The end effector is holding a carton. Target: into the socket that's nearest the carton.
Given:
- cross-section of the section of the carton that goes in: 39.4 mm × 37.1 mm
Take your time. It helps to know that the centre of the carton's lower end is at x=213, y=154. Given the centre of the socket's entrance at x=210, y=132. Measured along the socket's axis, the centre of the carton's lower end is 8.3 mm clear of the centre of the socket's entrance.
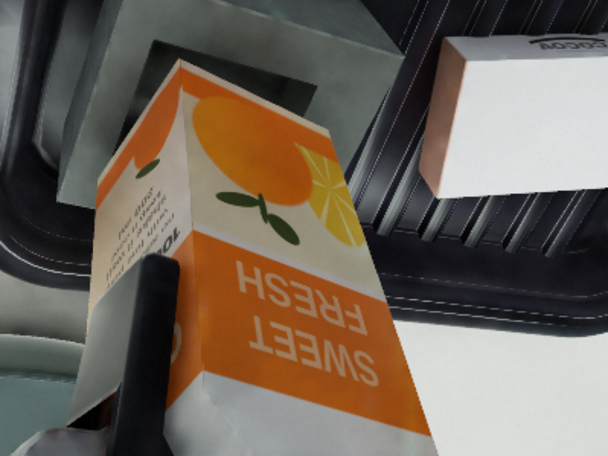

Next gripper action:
Swing the carton's tail end 3° right and 4° closer to the camera, pivoting on its leading end. Twist it 11° counterclockwise, as seen from its tail end. Move the carton 0.5 mm right. Then guide it straight in.
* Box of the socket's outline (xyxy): [103, 39, 319, 212]
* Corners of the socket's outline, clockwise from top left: x=153, y=39, x=319, y=85, x=258, y=212, x=103, y=179
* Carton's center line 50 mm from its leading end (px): x=236, y=338
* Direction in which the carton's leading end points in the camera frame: [-0.12, -0.56, 0.82]
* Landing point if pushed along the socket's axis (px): x=208, y=134
